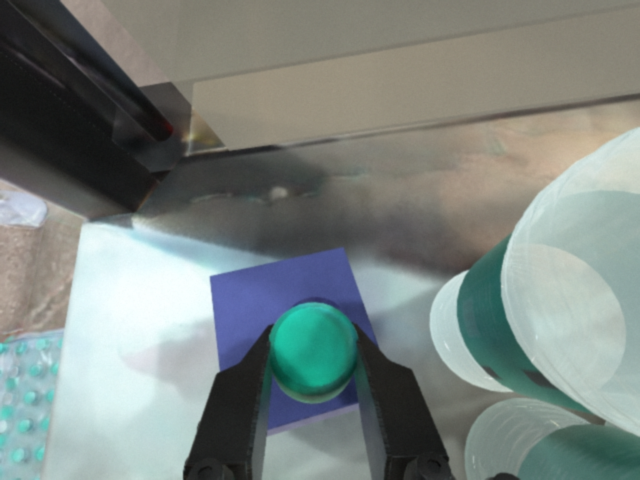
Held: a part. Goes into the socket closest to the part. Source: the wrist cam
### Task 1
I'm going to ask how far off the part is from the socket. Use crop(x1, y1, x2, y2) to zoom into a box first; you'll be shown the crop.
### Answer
crop(100, 160, 420, 480)
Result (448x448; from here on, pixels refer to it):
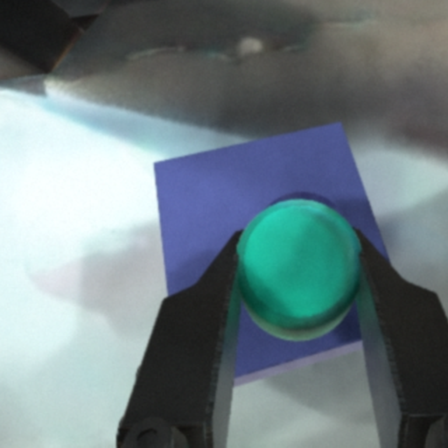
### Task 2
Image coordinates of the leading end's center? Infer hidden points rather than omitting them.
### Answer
x=298, y=276
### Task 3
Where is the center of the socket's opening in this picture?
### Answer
x=302, y=237
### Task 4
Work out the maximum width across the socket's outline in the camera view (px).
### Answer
98 px
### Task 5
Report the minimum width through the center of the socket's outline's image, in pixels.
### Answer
96 px
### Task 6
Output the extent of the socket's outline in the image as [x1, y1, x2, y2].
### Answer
[253, 192, 350, 288]
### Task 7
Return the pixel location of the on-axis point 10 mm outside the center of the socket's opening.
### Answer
x=302, y=227
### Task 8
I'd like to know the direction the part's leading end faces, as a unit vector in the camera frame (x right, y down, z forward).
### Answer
[-0.04, 0.54, 0.84]
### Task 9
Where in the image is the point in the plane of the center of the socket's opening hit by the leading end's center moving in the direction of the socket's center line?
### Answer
x=297, y=295
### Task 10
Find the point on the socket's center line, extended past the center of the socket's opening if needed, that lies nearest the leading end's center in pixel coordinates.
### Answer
x=303, y=212
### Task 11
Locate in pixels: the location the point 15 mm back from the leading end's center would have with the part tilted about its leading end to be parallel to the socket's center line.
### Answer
x=298, y=261
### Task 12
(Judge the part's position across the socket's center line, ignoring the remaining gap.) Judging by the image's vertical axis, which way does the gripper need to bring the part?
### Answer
Up
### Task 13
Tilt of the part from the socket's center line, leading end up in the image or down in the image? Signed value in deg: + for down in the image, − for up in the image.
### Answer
0
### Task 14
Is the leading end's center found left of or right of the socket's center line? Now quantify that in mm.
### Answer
left, 1.4 mm
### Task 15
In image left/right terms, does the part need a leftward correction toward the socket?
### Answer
No
